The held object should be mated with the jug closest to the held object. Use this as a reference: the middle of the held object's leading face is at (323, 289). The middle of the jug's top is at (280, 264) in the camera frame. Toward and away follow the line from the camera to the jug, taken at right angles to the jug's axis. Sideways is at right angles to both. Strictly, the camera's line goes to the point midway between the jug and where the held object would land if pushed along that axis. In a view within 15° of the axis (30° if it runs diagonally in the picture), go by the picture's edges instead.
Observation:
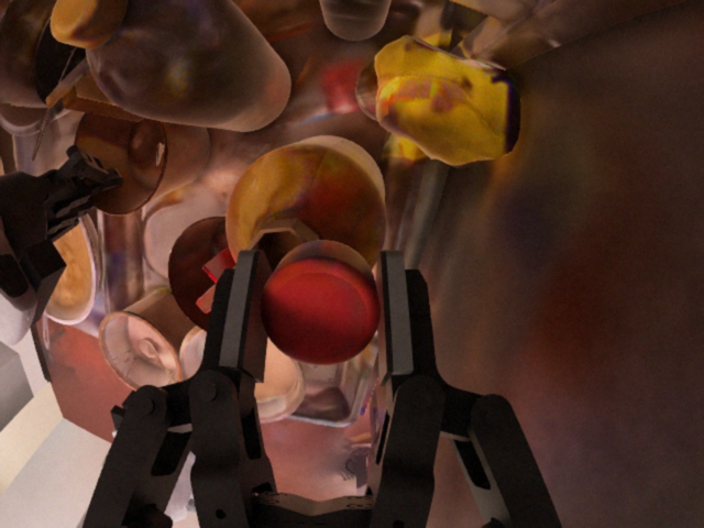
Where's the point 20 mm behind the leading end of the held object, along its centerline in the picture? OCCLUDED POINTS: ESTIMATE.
(319, 315)
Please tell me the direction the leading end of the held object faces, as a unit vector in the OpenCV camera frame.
[-0.02, -0.30, 0.95]
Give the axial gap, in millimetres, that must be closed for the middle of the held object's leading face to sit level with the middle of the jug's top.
13.0 mm
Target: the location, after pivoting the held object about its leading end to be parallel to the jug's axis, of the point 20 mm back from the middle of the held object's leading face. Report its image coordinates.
(318, 317)
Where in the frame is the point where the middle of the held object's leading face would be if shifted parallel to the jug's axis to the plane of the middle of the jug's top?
(326, 276)
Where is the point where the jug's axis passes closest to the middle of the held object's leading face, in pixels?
(272, 276)
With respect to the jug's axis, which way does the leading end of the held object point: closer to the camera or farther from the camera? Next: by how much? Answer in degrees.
Farther, 2°
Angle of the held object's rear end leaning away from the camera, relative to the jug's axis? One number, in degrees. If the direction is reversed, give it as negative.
-2
